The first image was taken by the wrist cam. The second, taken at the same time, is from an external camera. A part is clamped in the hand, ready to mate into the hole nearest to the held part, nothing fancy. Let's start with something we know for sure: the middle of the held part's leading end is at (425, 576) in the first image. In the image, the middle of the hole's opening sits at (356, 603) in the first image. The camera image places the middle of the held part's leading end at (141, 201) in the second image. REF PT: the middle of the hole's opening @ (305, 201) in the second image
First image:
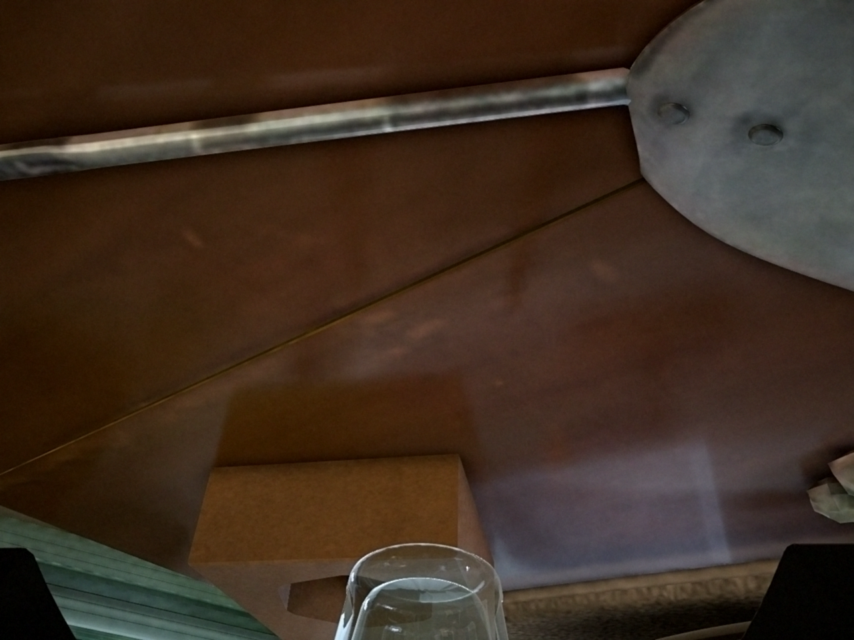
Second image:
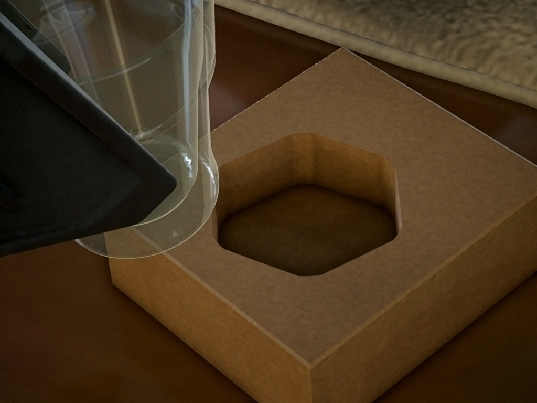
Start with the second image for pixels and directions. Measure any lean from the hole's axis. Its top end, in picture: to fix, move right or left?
right

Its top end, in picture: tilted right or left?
left

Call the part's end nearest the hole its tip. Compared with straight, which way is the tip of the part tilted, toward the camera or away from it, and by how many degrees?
Away from the camera, 3.0°

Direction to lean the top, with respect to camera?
Away from the camera.

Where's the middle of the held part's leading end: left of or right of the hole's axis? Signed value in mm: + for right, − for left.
-36.8

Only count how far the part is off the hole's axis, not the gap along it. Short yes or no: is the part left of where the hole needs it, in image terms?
Yes

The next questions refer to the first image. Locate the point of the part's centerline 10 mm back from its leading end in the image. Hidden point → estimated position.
(423, 617)

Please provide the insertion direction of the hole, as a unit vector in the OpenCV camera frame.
[0.04, -0.78, 0.63]

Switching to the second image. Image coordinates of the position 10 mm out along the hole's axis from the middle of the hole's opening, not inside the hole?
(304, 168)

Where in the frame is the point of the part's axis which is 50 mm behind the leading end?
(91, 35)

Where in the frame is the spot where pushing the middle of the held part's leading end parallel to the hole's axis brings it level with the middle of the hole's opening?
(142, 208)

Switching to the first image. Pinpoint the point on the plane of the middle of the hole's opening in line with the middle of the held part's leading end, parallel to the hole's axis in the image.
(425, 566)
